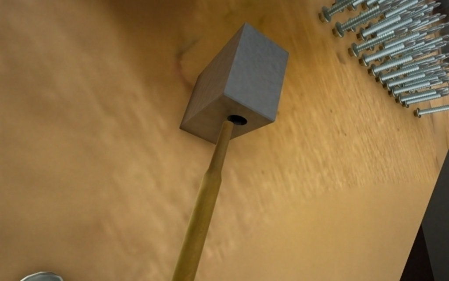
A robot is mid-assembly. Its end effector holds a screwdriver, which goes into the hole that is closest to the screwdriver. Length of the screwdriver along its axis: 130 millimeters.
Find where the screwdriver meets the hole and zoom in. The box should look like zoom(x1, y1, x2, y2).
zoom(160, 80, 290, 210)
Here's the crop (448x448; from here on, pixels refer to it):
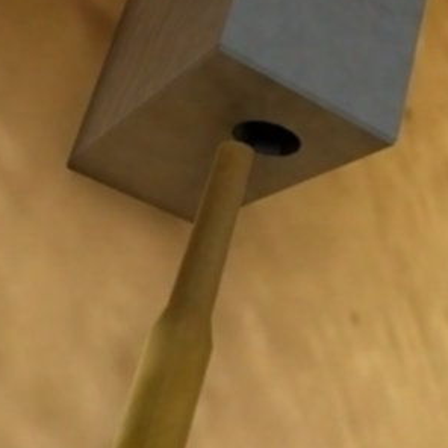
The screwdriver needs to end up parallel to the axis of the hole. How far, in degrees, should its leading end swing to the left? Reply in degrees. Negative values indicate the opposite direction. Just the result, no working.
0
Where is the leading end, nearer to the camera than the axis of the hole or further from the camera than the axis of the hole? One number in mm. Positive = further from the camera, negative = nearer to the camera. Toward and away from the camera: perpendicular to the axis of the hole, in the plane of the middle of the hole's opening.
0.0
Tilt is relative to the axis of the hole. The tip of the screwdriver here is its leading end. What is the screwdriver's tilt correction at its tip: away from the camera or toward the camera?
The tip needs 5° away from the camera.
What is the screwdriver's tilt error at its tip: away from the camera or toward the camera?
The tip is off by 5° toward the camera.
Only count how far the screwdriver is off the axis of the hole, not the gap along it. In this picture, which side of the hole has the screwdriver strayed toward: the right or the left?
It has strayed toward the left.
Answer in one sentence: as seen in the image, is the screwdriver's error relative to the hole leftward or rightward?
Its error is leftward.
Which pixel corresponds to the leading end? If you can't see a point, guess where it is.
(236, 148)
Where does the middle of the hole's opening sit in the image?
(266, 139)
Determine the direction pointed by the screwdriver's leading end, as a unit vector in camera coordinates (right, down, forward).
[0.27, -0.92, 0.27]
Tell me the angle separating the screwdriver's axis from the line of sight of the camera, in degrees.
70°
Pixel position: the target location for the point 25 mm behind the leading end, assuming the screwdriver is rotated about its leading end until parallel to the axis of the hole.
(166, 396)
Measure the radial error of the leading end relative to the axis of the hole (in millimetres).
2.6 mm
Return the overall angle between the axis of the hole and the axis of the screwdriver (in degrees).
5°
